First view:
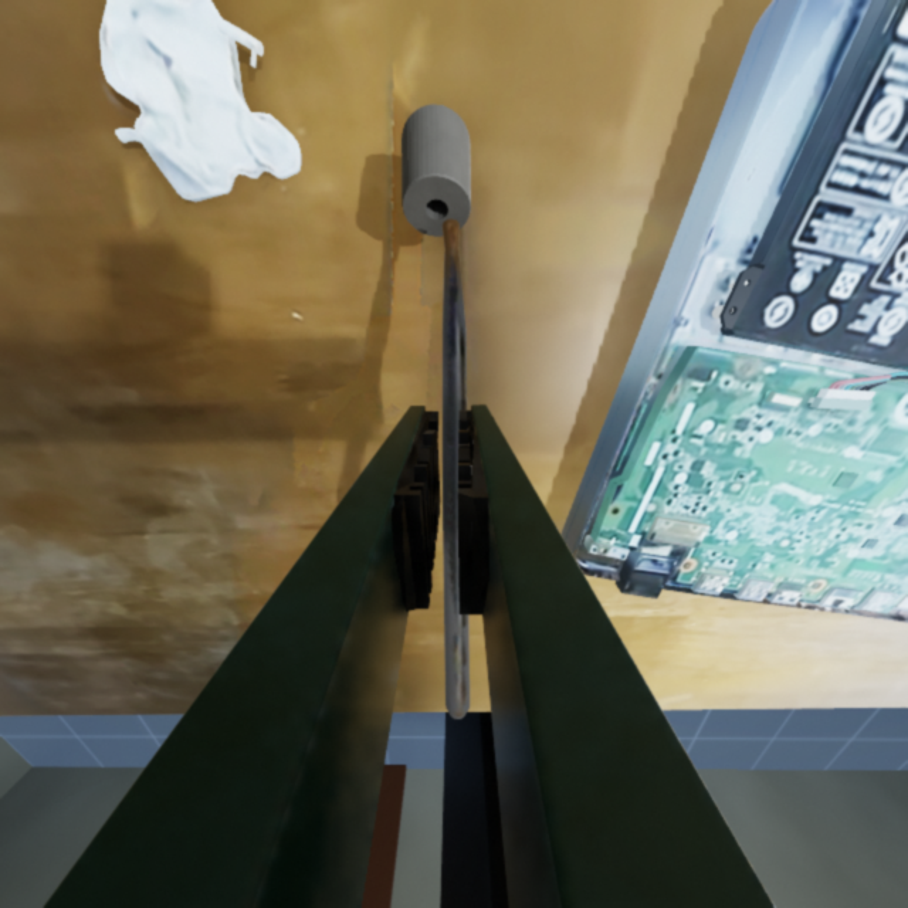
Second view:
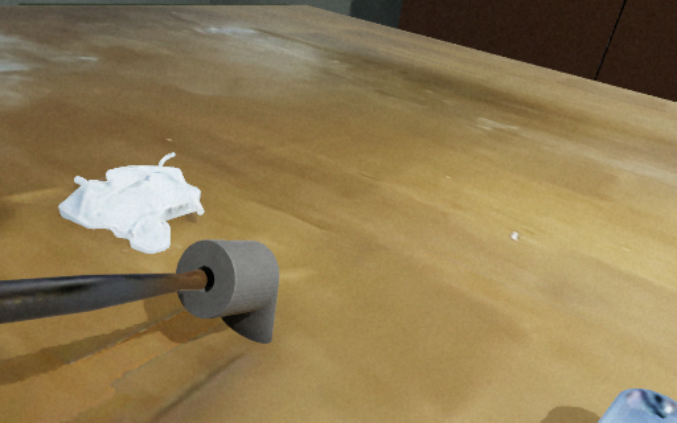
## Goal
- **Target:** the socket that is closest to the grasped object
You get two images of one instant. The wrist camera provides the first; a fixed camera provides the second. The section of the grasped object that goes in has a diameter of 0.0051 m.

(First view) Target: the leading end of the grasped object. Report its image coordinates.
(450, 226)
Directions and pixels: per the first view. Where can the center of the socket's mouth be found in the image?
(436, 209)
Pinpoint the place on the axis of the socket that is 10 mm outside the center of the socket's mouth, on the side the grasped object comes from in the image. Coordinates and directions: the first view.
(437, 242)
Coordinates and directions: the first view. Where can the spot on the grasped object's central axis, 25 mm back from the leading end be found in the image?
(452, 310)
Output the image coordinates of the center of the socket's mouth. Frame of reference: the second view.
(204, 279)
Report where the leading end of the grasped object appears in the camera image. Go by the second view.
(199, 279)
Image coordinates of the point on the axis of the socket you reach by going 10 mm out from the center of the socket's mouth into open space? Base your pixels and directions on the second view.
(176, 281)
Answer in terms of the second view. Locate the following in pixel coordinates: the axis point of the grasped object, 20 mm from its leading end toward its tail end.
(132, 286)
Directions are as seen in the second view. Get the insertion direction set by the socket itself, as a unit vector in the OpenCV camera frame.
[0.46, 0.06, 0.88]
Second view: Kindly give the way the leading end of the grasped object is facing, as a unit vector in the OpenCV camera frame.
[0.47, 0.04, 0.88]
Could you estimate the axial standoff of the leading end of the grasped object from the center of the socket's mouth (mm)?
7
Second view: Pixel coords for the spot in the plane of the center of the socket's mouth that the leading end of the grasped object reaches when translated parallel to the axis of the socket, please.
(218, 278)
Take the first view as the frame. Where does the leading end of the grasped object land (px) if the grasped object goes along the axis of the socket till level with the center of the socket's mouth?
(450, 202)
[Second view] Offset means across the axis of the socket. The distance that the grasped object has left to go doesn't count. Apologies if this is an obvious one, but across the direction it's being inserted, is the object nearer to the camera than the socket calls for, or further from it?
nearer
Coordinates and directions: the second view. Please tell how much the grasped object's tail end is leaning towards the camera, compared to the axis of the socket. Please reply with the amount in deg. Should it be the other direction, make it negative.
-1
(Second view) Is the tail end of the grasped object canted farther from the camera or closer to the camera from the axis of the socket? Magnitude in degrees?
1° farther
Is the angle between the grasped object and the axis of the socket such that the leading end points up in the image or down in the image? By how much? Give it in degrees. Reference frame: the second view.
1° up
